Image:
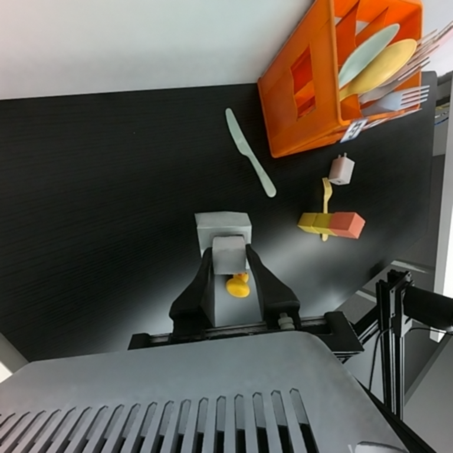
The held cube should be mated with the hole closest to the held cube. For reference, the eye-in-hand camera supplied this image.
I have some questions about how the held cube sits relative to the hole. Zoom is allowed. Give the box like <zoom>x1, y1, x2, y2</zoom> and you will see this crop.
<zoom>170, 190, 270, 290</zoom>
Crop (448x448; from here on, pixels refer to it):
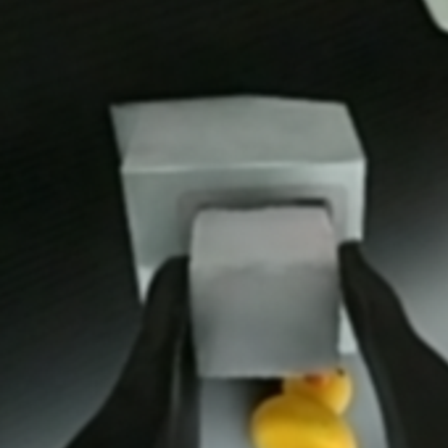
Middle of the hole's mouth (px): [263, 256]
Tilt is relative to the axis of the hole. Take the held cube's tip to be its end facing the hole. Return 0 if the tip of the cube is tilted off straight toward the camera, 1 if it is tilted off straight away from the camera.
1
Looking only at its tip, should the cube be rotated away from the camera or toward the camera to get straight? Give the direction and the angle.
Toward the camera, 7°
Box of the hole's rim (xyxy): [190, 196, 332, 310]
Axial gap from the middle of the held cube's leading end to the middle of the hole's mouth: 5 mm
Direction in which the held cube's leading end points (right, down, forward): [-0.01, -0.35, 0.94]
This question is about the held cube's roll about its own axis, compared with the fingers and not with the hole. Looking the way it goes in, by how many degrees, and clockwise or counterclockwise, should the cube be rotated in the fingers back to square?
It should be rotated 7° counterclockwise back to square.
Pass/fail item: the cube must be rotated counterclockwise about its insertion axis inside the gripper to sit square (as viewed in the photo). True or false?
True
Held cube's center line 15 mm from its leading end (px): [262, 293]
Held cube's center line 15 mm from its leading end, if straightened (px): [262, 299]
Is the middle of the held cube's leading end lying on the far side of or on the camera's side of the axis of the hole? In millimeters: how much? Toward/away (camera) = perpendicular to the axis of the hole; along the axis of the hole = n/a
2 mm to the camera's side
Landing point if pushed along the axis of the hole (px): [260, 250]
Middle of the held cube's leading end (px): [261, 261]
